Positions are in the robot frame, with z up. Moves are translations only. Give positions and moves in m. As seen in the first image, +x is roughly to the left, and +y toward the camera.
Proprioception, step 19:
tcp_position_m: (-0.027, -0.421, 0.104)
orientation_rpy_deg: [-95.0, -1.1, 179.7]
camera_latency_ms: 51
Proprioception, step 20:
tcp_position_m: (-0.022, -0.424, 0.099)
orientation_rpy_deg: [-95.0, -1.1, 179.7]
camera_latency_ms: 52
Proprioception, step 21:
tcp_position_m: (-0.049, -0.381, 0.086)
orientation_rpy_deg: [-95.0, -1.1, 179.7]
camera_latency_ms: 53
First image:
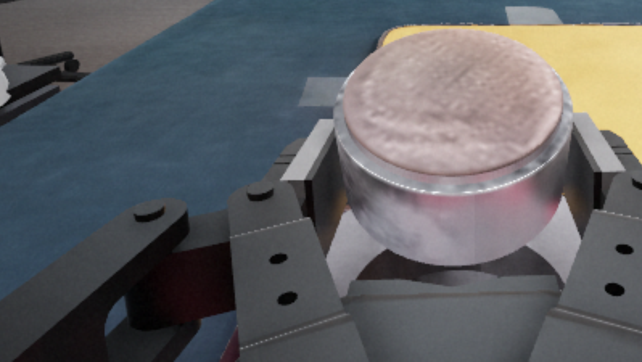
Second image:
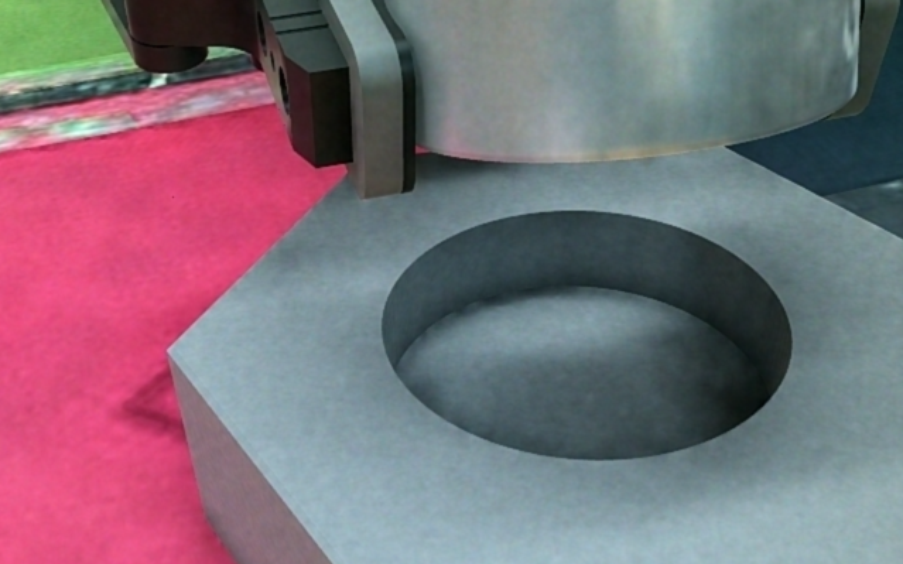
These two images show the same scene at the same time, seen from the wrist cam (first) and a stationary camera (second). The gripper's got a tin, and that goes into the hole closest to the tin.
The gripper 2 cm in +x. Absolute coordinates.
(-0.029, -0.381, 0.086)
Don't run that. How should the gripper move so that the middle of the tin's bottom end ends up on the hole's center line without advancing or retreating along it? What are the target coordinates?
(-0.050, -0.376, 0.086)
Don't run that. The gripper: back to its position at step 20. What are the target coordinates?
(-0.022, -0.424, 0.099)
